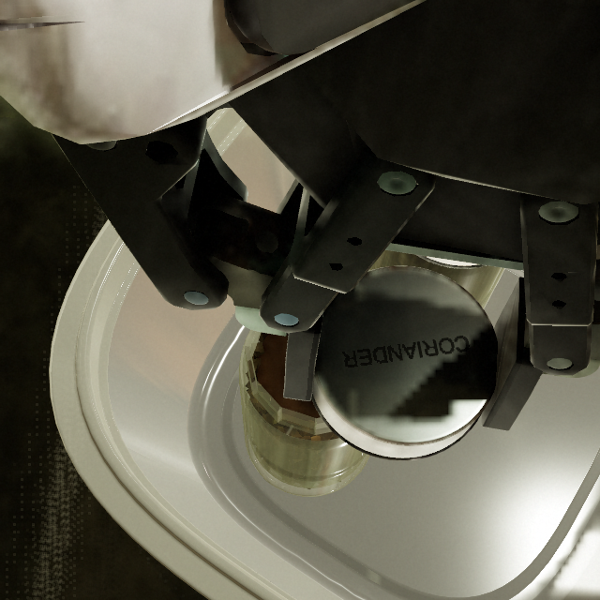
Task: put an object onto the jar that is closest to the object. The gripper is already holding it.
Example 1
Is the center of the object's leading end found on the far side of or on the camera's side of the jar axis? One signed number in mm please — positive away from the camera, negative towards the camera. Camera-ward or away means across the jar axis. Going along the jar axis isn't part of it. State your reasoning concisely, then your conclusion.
Leading end at [397, 370], jar at [319, 350]
Gap along the axis ≈ 6.9 mm
Pushed straight on, it lands at [394, 378]
Its miss has a component of 10.2 px towards the camera
Scale that way ≈ 3.8 px/mm
Offset = 10.2 / 3.8 = 2.7 mm
Final answer: -2.7
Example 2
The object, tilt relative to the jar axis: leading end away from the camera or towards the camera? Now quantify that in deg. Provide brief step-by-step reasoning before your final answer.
Leading end at [397, 370]
10 mm back along its center line: [403, 357]
If it were straight, that would be at [402, 356]
The difference has a component of 0.7 px towards the camera
At about 4.04 px/mm, that's 0.7 / 4.04 = 0.2 mm
Its upper end leans asin(0.2 / 10) = 1° that way, so its leading end points away from the camera
Final answer: Away, 1 degree
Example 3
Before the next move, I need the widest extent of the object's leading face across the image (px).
186 px
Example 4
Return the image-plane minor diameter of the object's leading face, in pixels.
174 px
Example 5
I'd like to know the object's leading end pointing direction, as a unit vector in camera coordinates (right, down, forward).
[-0.03, 0.36, 0.93]
